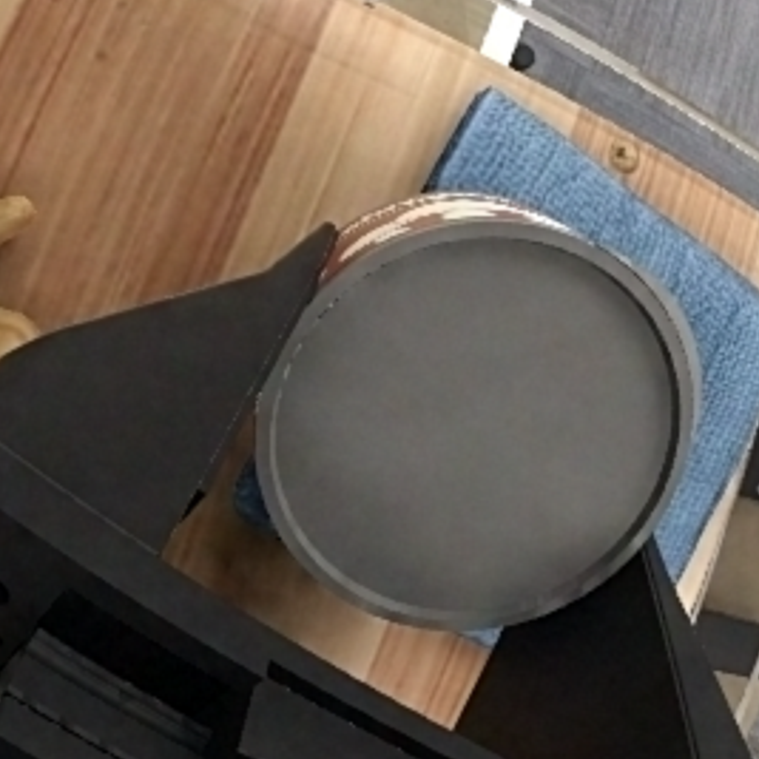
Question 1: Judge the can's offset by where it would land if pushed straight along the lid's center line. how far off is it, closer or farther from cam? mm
closer, 35.5 mm

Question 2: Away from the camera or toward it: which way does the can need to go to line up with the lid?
away

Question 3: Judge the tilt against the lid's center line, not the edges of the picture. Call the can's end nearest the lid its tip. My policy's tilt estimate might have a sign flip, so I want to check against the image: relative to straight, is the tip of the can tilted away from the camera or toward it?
The tip is tilted away from the camera.

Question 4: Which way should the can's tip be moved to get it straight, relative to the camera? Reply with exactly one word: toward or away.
toward

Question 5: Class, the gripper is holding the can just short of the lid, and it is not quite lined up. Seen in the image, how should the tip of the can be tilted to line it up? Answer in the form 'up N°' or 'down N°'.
down 17.5°

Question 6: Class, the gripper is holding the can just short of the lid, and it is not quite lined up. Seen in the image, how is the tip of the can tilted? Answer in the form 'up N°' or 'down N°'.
up 17.5°
